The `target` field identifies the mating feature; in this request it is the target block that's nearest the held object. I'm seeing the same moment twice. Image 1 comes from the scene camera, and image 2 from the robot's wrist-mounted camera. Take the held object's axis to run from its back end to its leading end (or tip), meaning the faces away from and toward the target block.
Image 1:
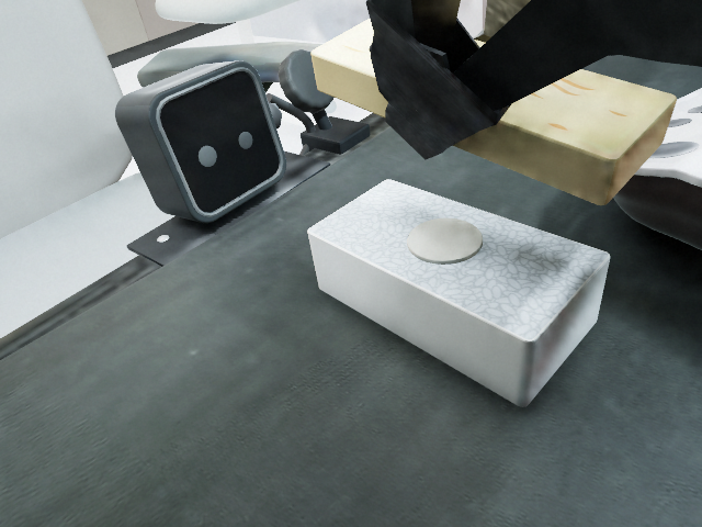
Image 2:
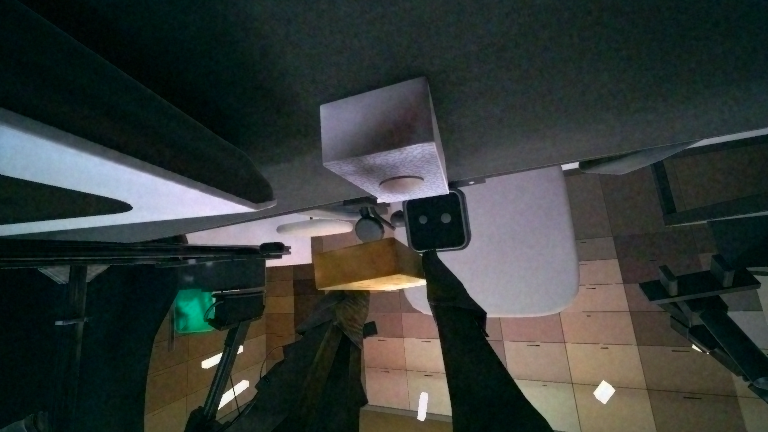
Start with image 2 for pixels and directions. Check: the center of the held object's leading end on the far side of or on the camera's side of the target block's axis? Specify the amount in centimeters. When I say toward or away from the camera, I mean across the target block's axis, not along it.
0.0 cm
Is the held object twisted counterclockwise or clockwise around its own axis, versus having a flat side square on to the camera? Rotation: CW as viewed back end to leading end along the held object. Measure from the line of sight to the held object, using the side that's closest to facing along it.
Counterclockwise
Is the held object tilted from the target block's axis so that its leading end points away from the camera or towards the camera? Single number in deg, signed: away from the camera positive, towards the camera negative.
+8
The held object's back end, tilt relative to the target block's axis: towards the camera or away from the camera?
Towards
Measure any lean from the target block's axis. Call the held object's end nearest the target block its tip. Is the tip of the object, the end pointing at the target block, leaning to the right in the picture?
No
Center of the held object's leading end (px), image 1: (469, 114)
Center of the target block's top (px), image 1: (444, 238)
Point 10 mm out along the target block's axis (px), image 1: (443, 204)
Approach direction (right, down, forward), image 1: [0.12, 0.79, 0.60]
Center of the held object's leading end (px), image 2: (389, 258)
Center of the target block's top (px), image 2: (401, 185)
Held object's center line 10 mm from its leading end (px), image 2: (393, 283)
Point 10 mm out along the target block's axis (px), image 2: (404, 208)
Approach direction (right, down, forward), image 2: [-0.08, -0.98, 0.17]
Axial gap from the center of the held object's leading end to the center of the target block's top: 3.0 cm
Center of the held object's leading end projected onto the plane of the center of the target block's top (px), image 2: (383, 187)
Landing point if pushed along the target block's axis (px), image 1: (468, 225)
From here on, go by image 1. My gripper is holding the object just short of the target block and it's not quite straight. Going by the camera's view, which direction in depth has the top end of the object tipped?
Toward the camera
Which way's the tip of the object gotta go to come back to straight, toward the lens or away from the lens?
Toward
